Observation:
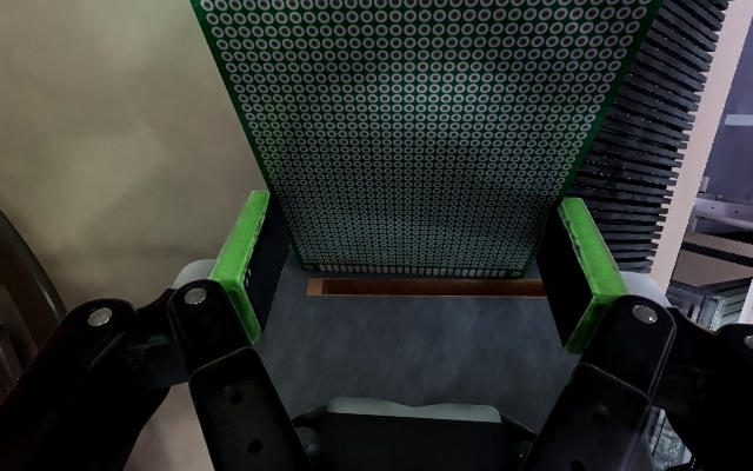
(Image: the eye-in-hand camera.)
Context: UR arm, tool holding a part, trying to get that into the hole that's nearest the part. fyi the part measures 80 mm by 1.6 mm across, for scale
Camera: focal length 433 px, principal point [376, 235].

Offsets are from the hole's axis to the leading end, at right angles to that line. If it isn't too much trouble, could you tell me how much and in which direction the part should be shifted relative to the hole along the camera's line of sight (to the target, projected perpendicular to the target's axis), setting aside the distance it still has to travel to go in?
4 mm toward the camera

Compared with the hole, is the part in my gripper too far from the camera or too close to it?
It's too far from the camera.

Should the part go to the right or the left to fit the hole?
It should go to the right.
